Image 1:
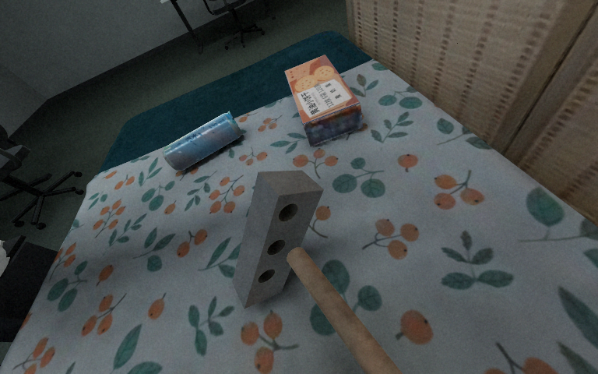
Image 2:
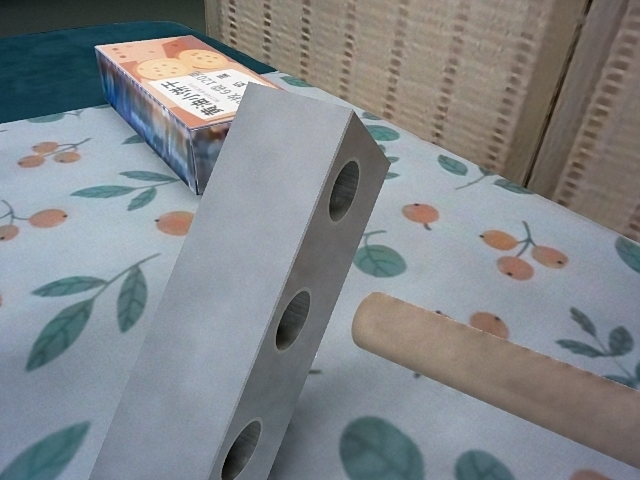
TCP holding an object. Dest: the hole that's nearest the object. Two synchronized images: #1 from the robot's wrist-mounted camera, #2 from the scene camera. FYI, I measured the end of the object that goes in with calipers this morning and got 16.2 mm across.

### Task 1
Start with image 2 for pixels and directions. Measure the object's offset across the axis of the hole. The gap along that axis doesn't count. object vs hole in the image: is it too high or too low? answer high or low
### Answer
high
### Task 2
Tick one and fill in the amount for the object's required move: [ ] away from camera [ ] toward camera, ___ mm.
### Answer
Toward camera, 4.1 mm
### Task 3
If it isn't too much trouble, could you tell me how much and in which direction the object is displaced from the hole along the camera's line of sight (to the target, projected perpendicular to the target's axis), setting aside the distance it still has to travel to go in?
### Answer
4.1 mm away from the camera
